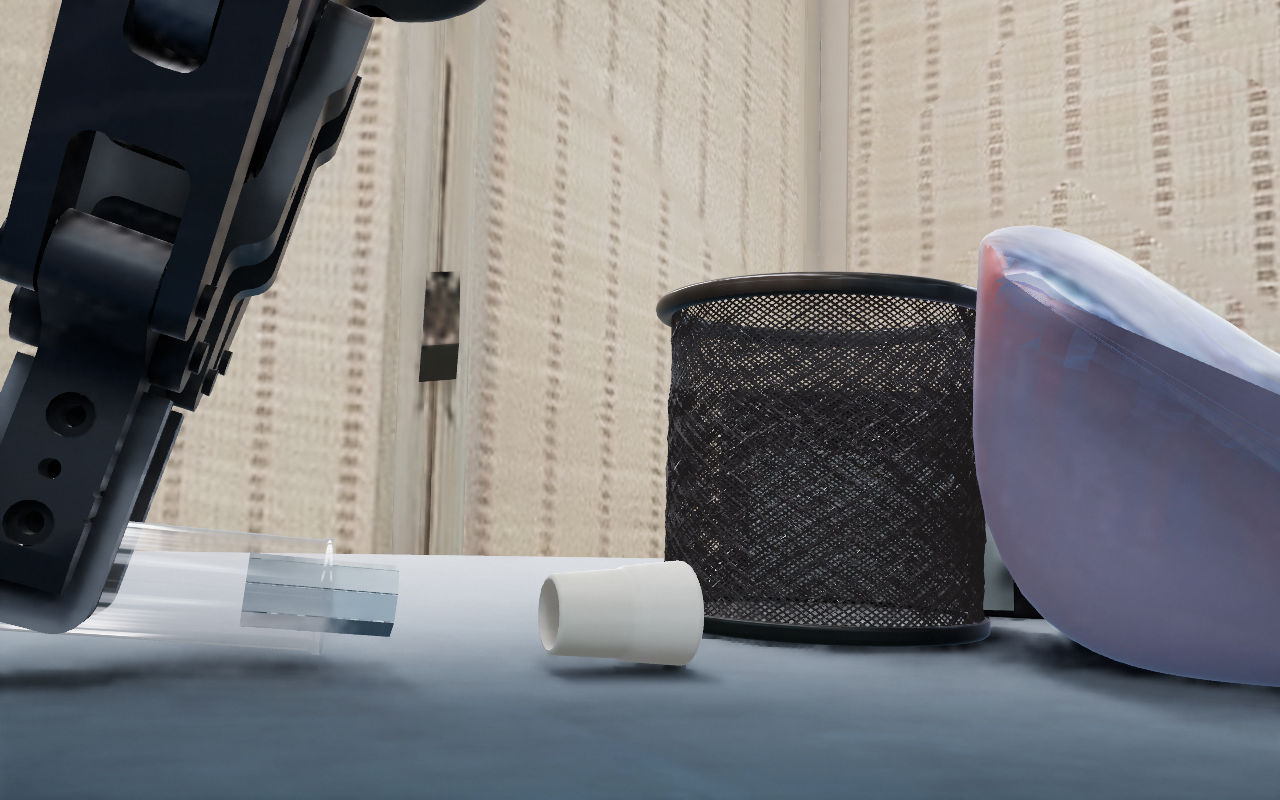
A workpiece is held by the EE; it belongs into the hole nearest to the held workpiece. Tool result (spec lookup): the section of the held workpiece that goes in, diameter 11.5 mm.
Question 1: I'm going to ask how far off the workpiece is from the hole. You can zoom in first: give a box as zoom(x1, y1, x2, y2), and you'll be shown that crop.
zoom(0, 140, 660, 800)
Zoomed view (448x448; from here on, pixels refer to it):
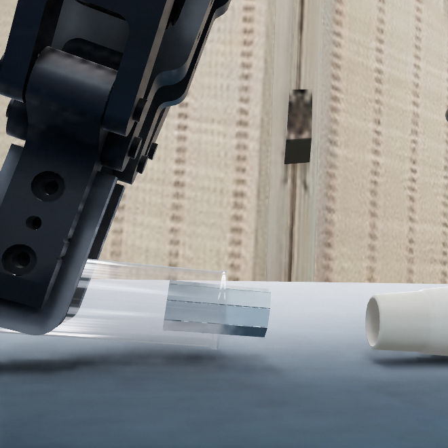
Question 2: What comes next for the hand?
Tilt the workpiece's rear end 5.0 degrees toward the bottom of the picture and 3.1 degrees nearer to the camera, pivoting on its leading end. Move the workpiece 2.5 mm toward the bottom of the picture and 0.9 mm further from the camera. Then slide it straight in.
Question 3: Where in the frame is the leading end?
(266, 312)
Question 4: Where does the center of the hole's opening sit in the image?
(372, 321)
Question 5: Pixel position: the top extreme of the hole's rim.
(372, 297)
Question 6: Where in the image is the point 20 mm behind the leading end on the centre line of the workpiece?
(184, 306)
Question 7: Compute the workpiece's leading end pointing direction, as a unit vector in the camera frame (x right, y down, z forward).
[0.94, 0.14, 0.30]
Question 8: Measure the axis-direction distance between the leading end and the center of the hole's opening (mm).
28.3 mm
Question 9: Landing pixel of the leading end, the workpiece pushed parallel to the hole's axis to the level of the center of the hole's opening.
(373, 312)
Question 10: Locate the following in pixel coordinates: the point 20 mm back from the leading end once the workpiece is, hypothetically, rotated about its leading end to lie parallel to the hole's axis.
(184, 313)
